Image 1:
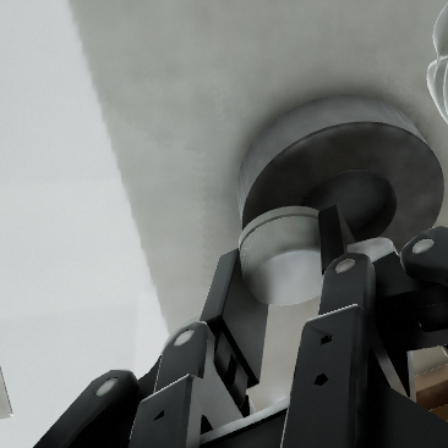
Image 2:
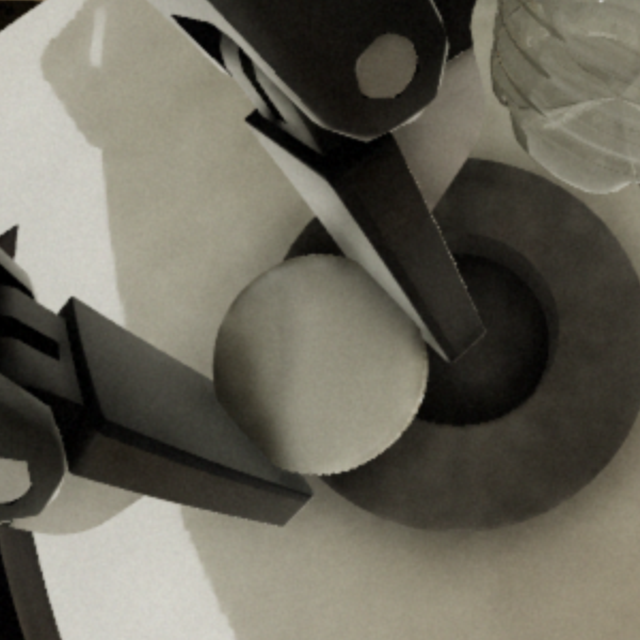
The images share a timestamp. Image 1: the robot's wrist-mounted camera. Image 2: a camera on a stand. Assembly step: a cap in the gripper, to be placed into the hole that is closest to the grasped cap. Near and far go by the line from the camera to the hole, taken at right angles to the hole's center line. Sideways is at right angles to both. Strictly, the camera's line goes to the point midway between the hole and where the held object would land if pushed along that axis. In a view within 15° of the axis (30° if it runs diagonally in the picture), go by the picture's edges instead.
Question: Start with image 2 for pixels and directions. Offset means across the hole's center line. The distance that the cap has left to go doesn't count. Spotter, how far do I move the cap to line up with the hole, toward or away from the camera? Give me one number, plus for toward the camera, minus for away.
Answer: -1 mm
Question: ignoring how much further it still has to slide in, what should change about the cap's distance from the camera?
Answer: make it farther
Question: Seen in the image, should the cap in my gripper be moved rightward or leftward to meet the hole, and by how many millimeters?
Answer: Rightward, 22 mm
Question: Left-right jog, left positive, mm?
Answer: -22 mm
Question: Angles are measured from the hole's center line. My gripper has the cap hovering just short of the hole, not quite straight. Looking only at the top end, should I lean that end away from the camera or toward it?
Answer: Away from the camera.
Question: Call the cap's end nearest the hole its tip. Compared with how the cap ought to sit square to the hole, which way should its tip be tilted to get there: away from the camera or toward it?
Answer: Toward it
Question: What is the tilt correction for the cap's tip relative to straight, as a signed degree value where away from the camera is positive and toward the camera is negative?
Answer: -9.3°
